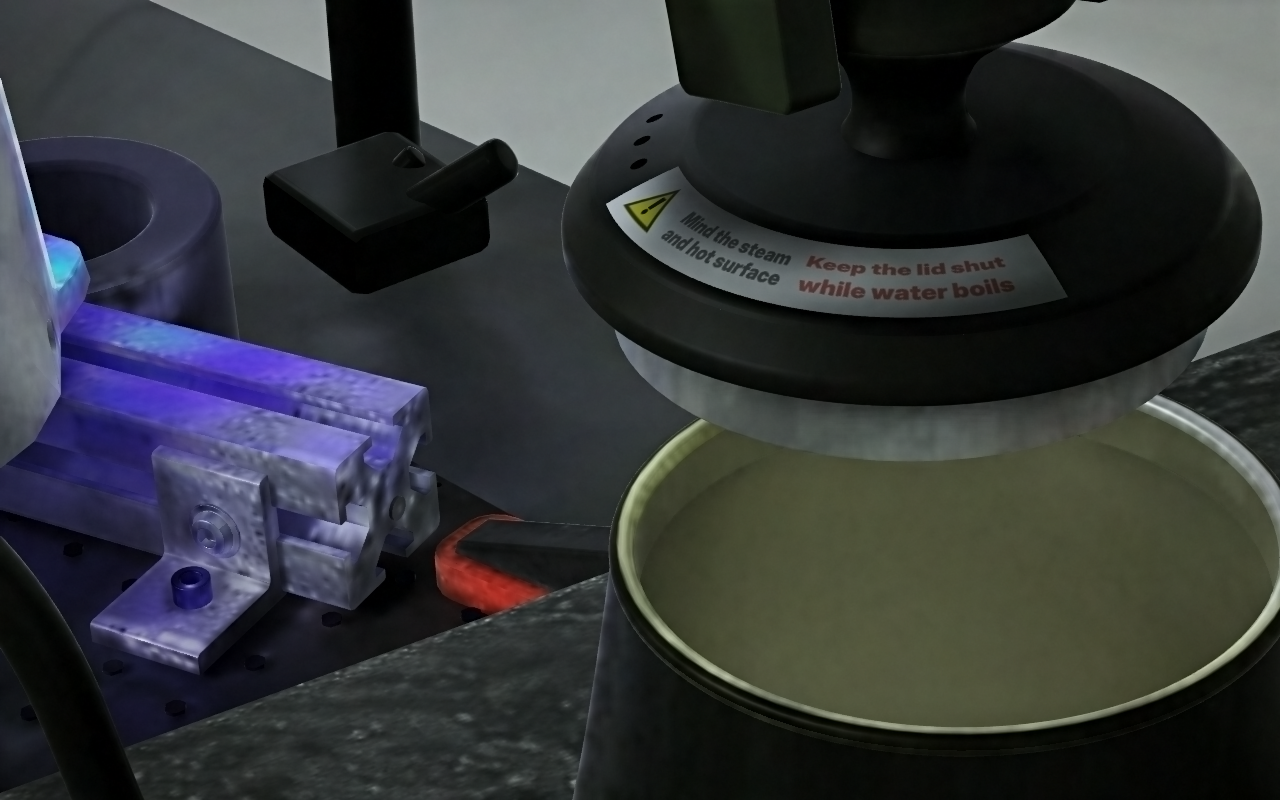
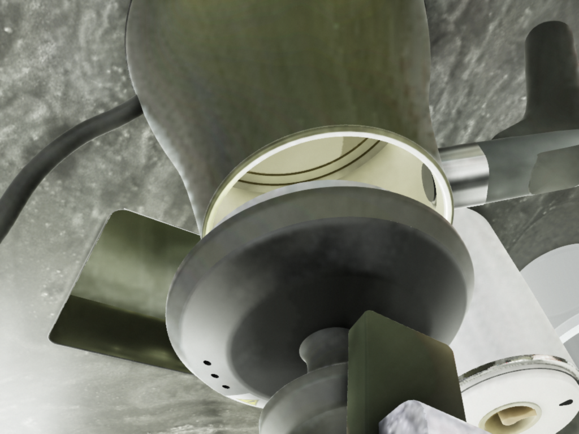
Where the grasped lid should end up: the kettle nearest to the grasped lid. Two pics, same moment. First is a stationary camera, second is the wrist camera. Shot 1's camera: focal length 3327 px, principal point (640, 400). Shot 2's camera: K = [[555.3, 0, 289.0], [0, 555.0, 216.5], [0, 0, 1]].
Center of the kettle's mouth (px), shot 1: (953, 529)
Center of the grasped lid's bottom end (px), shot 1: (909, 305)
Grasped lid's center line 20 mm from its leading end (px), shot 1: (908, 152)
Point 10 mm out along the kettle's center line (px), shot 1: (954, 457)
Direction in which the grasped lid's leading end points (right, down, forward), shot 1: [0.04, 0.86, 0.52]
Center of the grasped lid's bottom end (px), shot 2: (315, 280)
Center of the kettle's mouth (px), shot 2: (330, 239)
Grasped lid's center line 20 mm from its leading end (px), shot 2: (328, 338)
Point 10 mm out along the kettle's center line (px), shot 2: (336, 261)
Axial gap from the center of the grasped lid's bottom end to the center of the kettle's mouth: 24 mm
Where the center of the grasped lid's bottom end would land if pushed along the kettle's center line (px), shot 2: (302, 224)
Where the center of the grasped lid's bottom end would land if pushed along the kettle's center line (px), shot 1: (909, 480)
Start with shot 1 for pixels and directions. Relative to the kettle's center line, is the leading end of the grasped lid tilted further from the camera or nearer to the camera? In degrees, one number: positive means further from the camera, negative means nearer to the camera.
0
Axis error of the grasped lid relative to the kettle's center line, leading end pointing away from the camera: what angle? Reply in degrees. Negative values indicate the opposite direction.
0
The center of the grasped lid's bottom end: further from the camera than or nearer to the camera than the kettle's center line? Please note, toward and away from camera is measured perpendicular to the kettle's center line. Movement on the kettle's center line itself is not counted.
Further
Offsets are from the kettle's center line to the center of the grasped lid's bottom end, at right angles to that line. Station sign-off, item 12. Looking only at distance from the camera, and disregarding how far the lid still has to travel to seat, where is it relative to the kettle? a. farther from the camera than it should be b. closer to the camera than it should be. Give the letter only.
a
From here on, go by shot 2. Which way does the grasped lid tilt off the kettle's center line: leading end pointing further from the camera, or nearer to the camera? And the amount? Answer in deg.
0°
